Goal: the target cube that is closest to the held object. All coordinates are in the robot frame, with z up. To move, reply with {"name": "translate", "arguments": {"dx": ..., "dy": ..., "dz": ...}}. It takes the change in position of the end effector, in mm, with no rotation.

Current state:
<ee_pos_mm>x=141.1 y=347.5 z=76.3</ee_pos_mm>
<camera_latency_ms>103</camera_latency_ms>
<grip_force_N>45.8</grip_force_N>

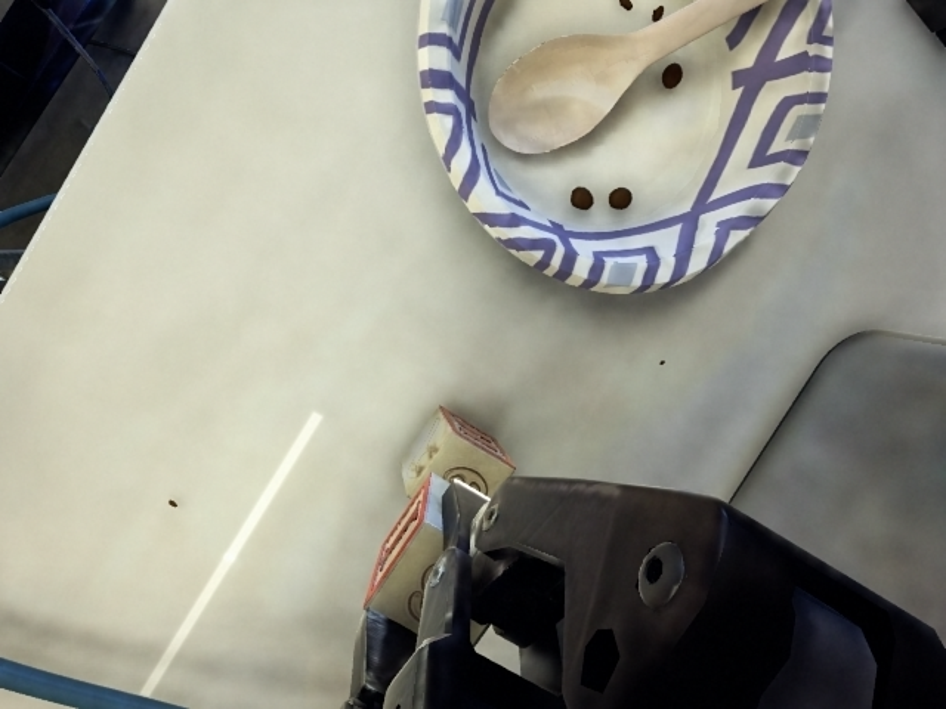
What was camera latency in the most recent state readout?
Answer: 103 ms
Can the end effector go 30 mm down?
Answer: {"name": "translate", "arguments": {"dx": 0.0, "dy": 0.0, "dz": -30.0}}
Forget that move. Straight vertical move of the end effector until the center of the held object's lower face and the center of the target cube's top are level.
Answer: {"name": "translate", "arguments": {"dx": 0.0, "dy": 0.0, "dz": -33.0}}
